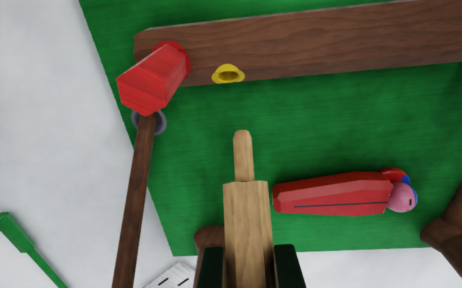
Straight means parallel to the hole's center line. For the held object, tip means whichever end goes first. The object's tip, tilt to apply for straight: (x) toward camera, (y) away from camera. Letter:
x
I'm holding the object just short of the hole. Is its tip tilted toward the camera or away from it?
Away from the camera.
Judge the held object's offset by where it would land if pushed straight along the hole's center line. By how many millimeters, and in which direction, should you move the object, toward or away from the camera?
8 mm toward the camera
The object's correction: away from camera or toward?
Toward the camera.
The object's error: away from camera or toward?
Away from the camera.
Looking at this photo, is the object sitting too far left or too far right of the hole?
It's sitting too far right.
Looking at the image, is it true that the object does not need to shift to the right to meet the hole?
Yes
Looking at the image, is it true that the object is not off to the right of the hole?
No
